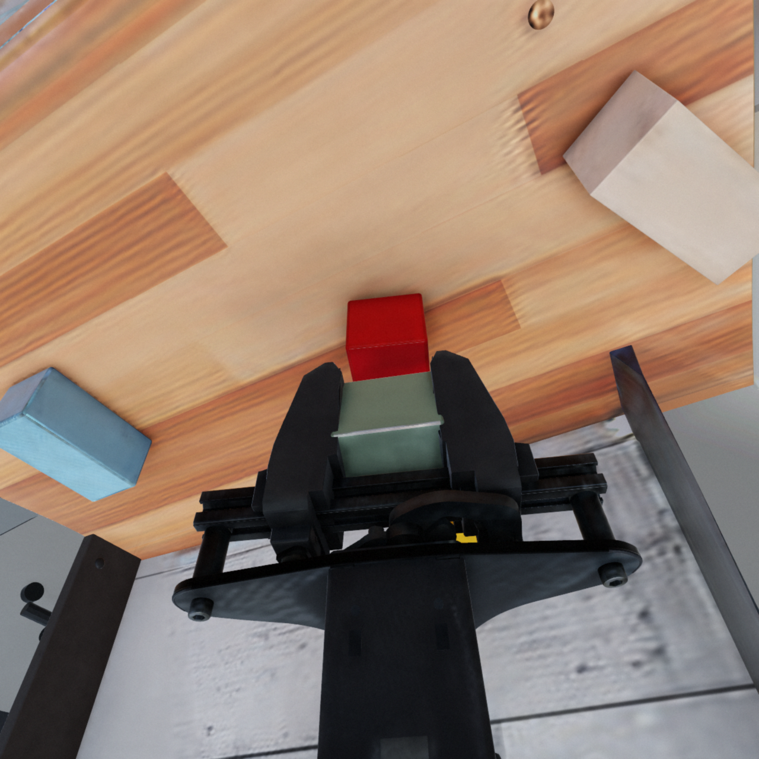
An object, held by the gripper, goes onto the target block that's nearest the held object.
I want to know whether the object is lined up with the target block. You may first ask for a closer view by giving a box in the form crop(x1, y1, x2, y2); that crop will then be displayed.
crop(280, 260, 590, 570)
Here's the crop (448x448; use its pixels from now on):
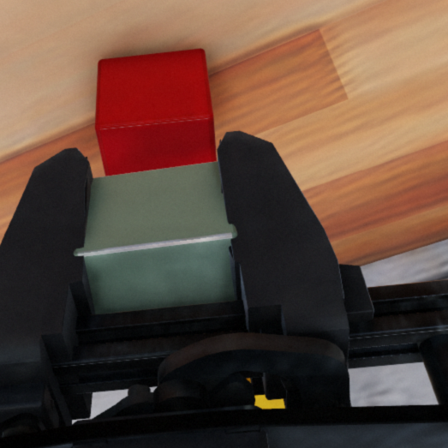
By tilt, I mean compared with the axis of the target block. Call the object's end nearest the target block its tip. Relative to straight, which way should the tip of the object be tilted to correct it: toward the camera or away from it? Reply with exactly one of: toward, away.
toward
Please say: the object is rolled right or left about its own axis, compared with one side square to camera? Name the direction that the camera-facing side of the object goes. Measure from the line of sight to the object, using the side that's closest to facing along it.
left
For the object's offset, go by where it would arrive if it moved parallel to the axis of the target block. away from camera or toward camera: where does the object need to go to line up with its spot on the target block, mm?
away from camera, 12.3 mm
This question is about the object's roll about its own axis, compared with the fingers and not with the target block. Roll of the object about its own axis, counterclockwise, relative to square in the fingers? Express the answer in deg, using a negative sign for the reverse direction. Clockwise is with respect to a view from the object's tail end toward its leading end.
1
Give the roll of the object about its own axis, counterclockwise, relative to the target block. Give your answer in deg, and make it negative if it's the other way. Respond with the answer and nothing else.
2
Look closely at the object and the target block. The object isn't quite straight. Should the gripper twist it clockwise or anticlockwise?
clockwise
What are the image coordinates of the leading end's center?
(162, 226)
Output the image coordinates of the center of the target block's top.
(159, 164)
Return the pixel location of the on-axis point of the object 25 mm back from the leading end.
(165, 298)
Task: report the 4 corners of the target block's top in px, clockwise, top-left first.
(93, 128), (214, 115), (219, 196), (111, 207)
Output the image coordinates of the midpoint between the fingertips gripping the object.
(157, 181)
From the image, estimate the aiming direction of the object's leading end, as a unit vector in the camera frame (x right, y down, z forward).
[0.00, -0.48, 0.88]
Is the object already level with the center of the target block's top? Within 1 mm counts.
no
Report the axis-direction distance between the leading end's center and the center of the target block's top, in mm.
32.6 mm
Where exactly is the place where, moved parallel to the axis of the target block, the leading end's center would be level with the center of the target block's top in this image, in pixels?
(157, 128)
